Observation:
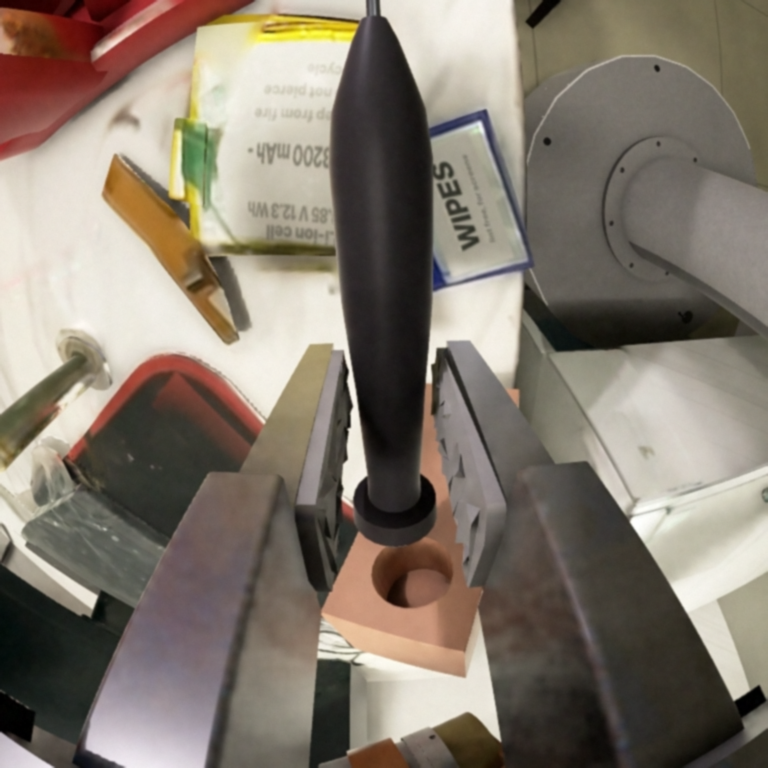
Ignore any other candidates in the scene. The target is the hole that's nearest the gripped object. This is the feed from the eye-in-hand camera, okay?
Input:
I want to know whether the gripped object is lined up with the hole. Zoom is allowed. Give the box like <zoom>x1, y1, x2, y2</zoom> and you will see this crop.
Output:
<zoom>100, 210, 550, 660</zoom>
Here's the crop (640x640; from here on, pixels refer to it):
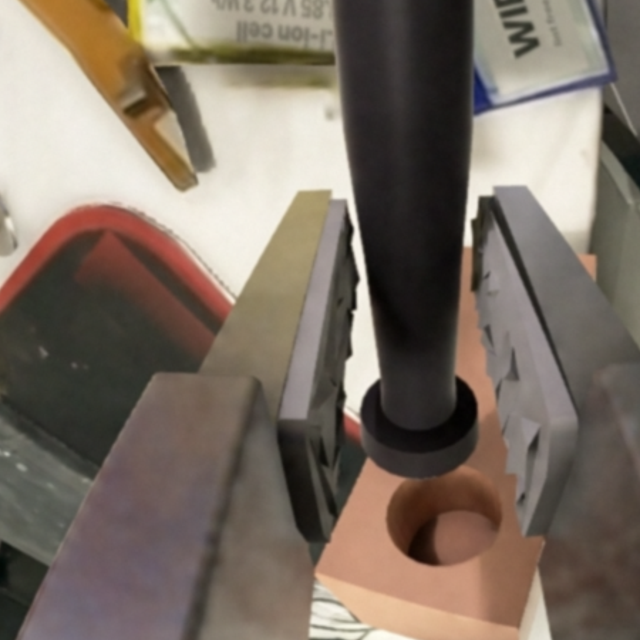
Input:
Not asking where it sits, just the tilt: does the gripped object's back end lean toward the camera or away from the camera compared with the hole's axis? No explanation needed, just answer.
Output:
Away
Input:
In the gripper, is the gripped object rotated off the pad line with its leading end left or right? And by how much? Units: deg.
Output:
Right, 1°
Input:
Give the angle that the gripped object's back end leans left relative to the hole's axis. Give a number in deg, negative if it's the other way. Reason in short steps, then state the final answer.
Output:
Leading end at (420, 439)
50 mm back along its center line: (407, 145)
If it were straight, that would be at (339, 167)
The difference has a component of 73.4 px right
At about 9.41 px/mm, that's 73.4 / 9.41 = 7.8 mm
Its back end leans asin(7.8 / 50) = 9° that way, so its leading end points left
Final answer: -9
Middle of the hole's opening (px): (443, 512)
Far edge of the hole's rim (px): (429, 466)
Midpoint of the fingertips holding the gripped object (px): (413, 246)
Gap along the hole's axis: 27.8 mm
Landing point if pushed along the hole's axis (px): (442, 511)
